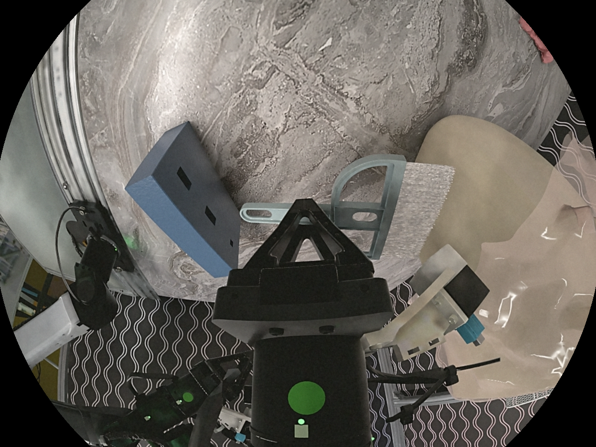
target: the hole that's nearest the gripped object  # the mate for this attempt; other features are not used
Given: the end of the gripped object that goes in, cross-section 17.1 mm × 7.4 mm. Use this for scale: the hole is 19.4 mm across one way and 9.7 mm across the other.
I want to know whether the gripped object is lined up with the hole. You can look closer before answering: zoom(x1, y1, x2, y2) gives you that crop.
zoom(160, 160, 300, 300)
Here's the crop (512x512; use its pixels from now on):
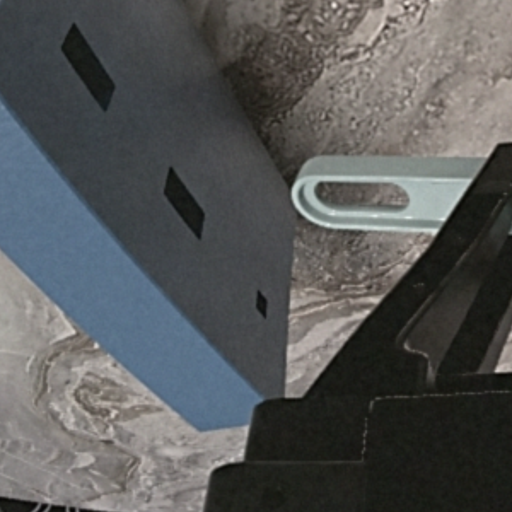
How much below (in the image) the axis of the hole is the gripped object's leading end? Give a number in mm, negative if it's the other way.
+3.9
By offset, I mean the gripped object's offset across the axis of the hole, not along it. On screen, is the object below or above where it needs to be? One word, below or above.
below
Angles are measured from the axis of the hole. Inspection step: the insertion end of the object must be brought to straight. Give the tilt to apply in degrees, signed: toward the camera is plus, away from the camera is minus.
10°
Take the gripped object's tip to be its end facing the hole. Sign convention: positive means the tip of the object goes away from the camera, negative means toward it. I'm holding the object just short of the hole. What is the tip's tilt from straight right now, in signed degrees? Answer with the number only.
10
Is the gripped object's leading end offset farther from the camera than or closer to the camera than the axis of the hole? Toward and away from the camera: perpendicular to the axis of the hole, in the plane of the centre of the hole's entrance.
closer
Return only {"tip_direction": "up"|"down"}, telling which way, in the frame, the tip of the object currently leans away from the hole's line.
{"tip_direction": "up"}
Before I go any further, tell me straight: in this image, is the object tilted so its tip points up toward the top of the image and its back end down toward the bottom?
Yes
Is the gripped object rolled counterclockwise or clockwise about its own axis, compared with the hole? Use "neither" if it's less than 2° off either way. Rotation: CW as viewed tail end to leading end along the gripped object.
clockwise
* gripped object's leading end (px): [298, 191]
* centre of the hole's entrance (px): [185, 204]
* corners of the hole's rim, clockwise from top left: [170, 164], [205, 213], [200, 242], [163, 193]
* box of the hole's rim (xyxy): [163, 164, 205, 242]
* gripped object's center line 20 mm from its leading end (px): [376, 194]
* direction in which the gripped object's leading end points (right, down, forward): [-0.98, -0.04, 0.21]
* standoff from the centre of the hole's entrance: 31.8 mm
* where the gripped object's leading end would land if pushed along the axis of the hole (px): [181, 221]
